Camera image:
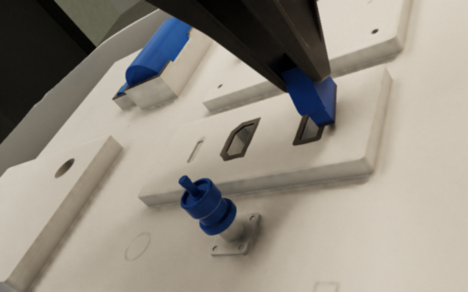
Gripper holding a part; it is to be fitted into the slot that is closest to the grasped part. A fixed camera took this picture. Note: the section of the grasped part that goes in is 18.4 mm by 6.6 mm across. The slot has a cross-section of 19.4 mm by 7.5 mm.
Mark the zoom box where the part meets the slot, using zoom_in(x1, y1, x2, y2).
zoom_in(240, 0, 400, 160)
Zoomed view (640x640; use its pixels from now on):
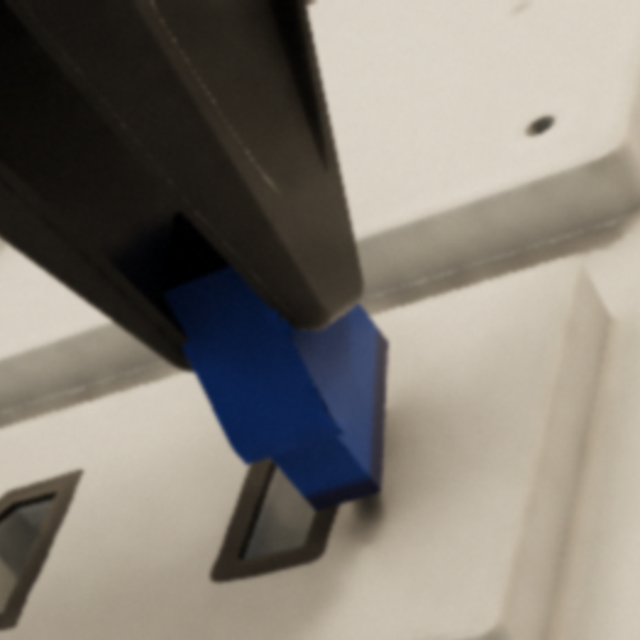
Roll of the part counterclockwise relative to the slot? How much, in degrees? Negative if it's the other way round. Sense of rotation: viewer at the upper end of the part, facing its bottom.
6
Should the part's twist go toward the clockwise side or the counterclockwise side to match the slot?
clockwise
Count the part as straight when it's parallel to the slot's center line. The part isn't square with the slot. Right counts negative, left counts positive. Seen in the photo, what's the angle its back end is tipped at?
4°
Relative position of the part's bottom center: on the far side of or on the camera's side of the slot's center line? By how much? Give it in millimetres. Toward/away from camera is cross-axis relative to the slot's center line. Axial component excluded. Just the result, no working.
4 mm to the camera's side
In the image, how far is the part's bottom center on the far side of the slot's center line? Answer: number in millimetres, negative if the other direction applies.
-4
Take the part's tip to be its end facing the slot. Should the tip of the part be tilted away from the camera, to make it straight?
No
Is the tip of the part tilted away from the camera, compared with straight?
Yes
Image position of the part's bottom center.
[352, 424]
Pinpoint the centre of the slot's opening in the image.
[293, 482]
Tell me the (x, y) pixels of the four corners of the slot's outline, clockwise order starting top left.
[283, 424], [350, 406], [304, 546], [235, 561]
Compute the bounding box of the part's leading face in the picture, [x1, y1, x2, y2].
[315, 341, 388, 511]
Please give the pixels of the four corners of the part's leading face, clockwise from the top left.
[325, 362], [388, 341], [381, 492], [315, 511]
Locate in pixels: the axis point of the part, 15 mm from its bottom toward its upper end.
[272, 321]
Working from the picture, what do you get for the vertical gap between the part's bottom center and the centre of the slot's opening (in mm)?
4
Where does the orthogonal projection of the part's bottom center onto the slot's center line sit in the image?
[271, 449]
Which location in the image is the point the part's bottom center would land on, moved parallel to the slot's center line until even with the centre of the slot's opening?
[375, 459]
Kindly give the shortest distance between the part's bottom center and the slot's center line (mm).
9
